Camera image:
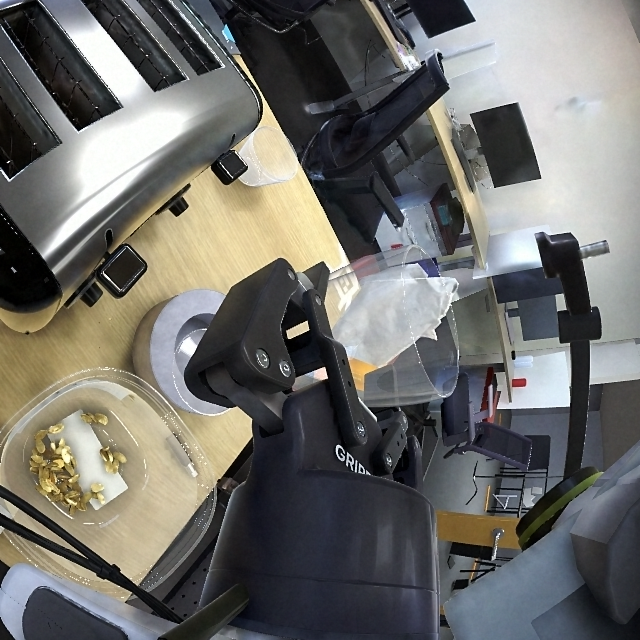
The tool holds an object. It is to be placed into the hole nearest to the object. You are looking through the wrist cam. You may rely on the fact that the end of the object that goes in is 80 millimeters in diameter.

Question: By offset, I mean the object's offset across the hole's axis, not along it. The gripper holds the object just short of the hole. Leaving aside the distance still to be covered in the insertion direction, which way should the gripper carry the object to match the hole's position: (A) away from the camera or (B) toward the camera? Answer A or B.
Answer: A

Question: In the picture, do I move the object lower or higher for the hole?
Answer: Move it higher in the picture.

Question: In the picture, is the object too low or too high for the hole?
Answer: It's too low in the picture.

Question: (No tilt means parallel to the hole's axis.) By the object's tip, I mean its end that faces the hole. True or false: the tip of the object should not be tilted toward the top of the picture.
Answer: False

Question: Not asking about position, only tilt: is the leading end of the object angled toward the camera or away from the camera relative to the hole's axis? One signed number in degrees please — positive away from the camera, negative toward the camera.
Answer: -1

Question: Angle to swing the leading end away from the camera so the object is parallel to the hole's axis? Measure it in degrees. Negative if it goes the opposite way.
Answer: 1

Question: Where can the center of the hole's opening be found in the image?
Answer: (208, 351)

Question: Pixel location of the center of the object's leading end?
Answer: (210, 372)

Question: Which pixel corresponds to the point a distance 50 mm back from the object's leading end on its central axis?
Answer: (244, 365)

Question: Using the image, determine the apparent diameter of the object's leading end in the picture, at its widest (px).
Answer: 88 px

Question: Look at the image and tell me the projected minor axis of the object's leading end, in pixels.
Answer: 73 px

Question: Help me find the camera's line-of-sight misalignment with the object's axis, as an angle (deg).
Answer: 33°

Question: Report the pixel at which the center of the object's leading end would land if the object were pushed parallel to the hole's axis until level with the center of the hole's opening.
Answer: (188, 371)
